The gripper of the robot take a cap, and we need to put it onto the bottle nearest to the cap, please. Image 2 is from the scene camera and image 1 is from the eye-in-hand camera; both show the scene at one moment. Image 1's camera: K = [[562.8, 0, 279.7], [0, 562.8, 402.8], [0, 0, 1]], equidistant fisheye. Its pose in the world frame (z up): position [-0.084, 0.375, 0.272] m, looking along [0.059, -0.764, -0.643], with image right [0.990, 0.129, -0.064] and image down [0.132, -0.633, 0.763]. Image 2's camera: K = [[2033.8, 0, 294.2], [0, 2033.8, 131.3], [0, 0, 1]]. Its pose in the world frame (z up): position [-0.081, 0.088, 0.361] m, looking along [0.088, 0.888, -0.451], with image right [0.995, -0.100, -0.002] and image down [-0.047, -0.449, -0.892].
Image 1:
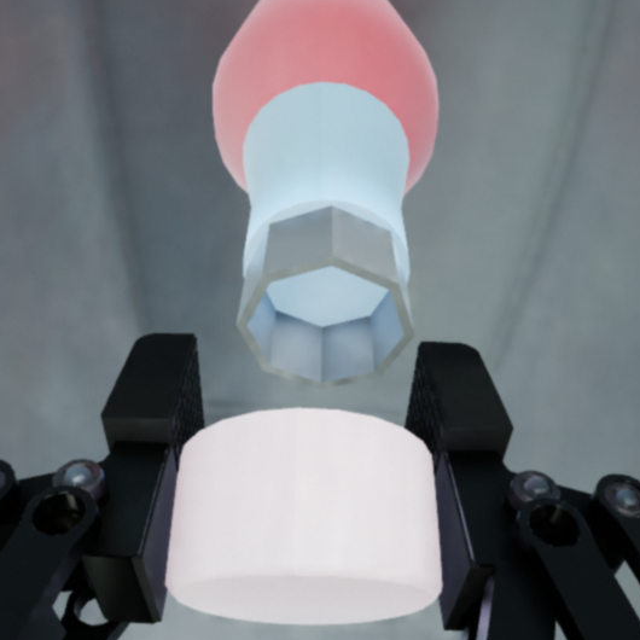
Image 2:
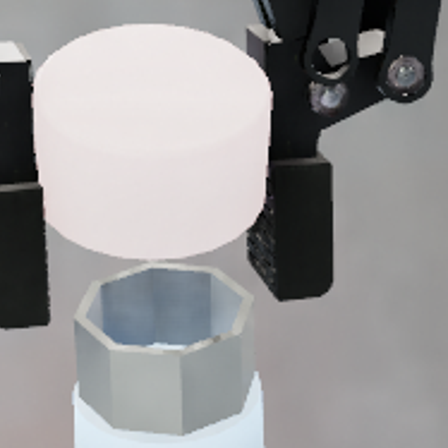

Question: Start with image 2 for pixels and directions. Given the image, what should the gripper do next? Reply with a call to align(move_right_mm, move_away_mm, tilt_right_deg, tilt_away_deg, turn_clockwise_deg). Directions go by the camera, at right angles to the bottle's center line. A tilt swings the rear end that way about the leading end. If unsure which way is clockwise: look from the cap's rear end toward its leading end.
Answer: align(1.4, 4.2, -3, 9, 0)
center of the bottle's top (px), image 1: (326, 329)
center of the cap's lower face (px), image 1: (306, 472)
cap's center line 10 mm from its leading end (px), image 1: (304, 553)
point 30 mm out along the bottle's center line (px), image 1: (323, 526)
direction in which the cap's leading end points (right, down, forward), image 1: [0.03, -0.86, 0.52]
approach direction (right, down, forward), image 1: [0.06, -0.76, 0.64]
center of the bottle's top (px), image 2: (165, 306)
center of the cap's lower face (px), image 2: (150, 187)
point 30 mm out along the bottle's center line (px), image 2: (157, 108)
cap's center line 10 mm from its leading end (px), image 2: (151, 123)
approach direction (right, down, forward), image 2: [0.00, 0.89, 0.45]
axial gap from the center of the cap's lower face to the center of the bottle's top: 20.8 mm
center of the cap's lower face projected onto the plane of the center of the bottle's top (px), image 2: (155, 323)
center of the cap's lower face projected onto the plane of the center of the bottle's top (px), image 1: (311, 349)
